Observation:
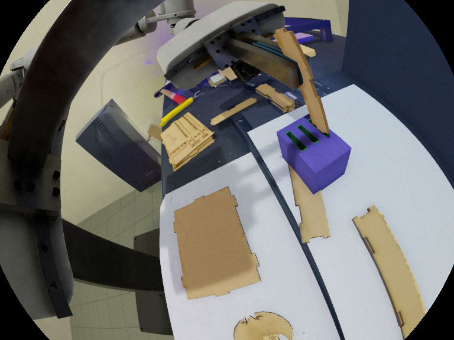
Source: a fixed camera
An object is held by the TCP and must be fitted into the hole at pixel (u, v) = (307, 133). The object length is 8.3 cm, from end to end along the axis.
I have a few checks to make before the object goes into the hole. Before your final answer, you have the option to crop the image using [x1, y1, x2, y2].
[260, 40, 380, 160]
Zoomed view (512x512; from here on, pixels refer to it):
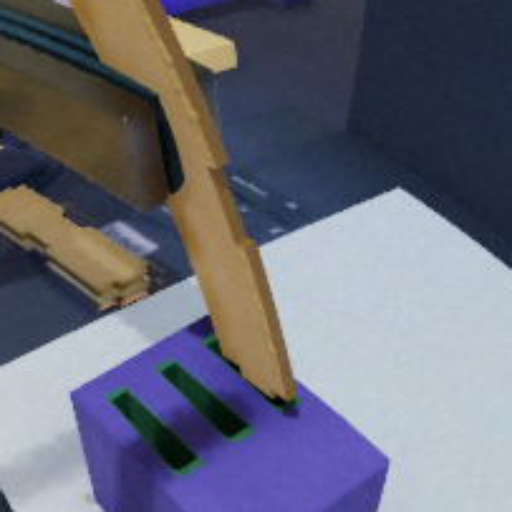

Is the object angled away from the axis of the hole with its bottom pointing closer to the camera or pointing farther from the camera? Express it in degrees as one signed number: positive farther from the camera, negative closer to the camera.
-4

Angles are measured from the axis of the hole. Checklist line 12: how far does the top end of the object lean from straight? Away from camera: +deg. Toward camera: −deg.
4°

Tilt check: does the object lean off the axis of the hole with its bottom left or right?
Right

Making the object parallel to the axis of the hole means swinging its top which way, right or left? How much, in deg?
13° right
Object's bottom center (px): (261, 384)
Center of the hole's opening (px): (201, 398)
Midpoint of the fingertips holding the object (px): (175, 141)
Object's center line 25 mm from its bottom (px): (228, 275)
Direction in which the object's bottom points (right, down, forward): [0.55, 0.60, 0.58]
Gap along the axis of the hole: 3.2 mm
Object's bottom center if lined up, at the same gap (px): (200, 387)
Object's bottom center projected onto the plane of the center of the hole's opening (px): (261, 395)
